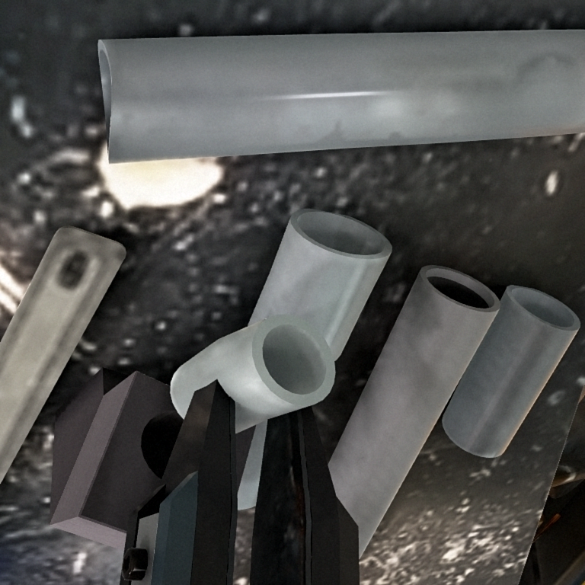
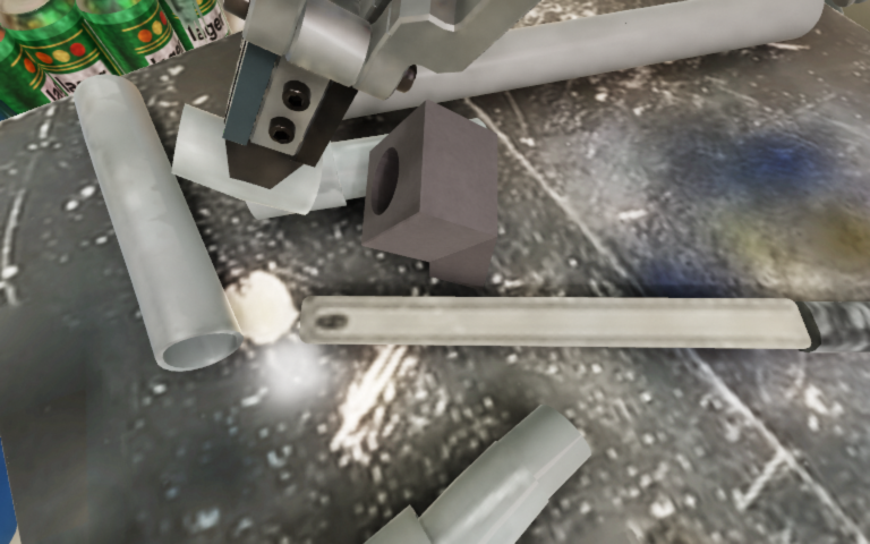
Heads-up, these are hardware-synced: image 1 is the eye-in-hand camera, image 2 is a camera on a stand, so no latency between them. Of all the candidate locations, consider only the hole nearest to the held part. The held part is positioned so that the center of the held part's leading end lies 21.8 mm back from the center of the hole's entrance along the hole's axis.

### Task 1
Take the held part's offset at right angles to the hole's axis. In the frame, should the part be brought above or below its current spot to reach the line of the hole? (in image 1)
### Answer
Below

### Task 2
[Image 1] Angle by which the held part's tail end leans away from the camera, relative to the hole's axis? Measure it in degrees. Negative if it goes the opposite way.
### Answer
-1

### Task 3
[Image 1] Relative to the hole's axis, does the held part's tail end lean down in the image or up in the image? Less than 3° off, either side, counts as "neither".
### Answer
neither

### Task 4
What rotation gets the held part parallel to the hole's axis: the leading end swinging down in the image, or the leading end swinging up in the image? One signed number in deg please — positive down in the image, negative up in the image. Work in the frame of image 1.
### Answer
1

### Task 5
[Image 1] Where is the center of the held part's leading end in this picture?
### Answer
(212, 397)

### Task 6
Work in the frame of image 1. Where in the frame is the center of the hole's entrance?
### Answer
(184, 449)

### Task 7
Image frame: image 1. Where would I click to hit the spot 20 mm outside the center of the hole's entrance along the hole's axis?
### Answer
(217, 435)

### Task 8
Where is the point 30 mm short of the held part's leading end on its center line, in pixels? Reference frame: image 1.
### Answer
(277, 367)

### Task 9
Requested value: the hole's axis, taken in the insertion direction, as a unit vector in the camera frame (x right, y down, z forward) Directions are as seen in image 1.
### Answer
[-0.52, 0.35, 0.78]

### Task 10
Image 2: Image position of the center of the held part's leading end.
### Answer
(311, 182)

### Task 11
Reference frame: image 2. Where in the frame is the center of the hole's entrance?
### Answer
(384, 181)

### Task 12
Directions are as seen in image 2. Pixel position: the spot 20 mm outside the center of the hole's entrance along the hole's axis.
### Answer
(327, 161)

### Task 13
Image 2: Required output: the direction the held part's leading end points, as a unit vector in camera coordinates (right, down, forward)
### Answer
[0.80, 0.20, 0.57]

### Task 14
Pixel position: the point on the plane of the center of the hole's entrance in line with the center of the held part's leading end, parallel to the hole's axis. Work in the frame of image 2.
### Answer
(373, 201)

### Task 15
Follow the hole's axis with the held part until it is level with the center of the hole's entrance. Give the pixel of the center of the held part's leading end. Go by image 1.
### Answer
(176, 416)

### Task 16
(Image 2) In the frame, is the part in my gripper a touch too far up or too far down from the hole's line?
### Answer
down

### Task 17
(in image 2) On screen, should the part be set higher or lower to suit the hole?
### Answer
higher

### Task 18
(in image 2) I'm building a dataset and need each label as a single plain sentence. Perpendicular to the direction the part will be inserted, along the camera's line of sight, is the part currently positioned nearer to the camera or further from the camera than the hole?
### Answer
It is positioned further from the camera.

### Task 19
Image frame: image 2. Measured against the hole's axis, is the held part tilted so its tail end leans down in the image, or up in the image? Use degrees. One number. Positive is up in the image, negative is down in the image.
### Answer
1
